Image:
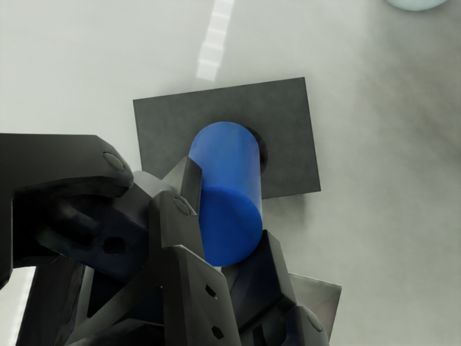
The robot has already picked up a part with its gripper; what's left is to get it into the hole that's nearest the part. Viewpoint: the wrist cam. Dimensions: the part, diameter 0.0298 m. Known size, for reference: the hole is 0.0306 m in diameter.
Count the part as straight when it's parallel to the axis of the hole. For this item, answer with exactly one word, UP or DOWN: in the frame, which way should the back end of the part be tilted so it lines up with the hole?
UP
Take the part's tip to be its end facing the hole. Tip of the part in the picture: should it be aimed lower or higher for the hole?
lower
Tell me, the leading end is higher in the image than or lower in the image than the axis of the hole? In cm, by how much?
0.00 cm
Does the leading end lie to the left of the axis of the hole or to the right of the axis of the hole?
left
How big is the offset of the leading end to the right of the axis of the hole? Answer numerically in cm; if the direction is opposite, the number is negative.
-0.51
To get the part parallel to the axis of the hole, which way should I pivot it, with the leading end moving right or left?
left
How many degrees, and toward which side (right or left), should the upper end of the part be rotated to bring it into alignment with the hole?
3° to the right
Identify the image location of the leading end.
(225, 153)
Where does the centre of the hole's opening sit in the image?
(235, 156)
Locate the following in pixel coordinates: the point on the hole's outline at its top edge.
(235, 124)
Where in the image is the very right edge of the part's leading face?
(259, 154)
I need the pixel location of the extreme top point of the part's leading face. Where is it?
(224, 121)
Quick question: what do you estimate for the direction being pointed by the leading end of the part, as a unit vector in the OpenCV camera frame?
[0.03, -0.43, 0.90]
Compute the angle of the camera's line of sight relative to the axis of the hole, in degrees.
4
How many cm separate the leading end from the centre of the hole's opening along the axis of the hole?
Can't tell exactly when looking along the axis: roughly 1.00 to 3.20 cm. A side view would settle it.
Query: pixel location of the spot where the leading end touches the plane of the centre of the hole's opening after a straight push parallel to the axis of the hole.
(224, 156)
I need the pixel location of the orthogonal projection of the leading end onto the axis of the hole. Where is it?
(236, 153)
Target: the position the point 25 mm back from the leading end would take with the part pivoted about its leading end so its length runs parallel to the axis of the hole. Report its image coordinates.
(225, 148)
